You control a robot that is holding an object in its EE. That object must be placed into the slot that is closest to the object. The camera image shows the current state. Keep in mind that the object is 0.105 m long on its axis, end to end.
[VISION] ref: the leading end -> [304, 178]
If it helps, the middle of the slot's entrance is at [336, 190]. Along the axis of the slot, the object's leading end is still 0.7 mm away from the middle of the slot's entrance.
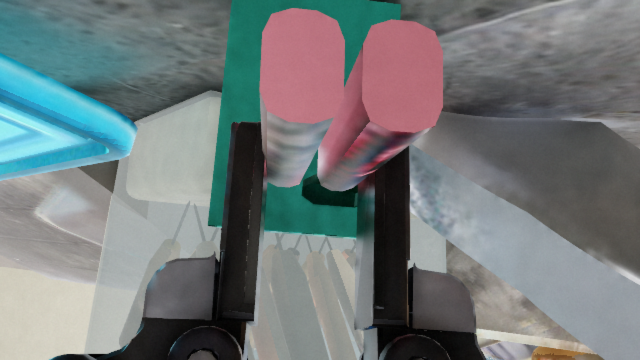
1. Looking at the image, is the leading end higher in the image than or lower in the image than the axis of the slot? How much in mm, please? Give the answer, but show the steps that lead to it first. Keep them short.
Leading end at [304, 178], slot at [336, 190]
Gap along the axis ≈ 0.7 mm
Pushed straight in, it lands at [304, 178]
Its miss has a component of 11.9 px up in the image
Scale that way ≈ 3.06 px/mm
Offset = 11.9 / 3.06 = 3.9 mm
Answer: higher, 3.9 mm
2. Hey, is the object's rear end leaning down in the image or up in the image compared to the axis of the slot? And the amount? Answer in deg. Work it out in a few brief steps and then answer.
Leading end at [304, 178]
50 mm back along its center line: [319, 149]
If it were straight, that would be at [317, 151]
The difference has a component of 2.7 px up in the image
At about 4.39 px/mm, that's 2.7 / 4.39 = 0.6 mm
Its rear end leans asin(0.6 / 50) = 1° that way, so its leading end points down in the image
Answer: up, 1°
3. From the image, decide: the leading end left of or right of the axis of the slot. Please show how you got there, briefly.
Leading end at [304, 178], slot at [336, 190]
Gap along the axis ≈ 0.7 mm
Pushed straight in, it lands at [304, 178]
Its miss has a component of 31.6 px left
Scale that way ≈ 3.06 px/mm
Offset = 31.6 / 3.06 = 10.3 mm
Answer: left
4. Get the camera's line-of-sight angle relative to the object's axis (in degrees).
8°
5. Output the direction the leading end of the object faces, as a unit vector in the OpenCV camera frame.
[-0.10, 0.13, 0.99]
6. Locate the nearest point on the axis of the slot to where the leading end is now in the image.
[336, 190]
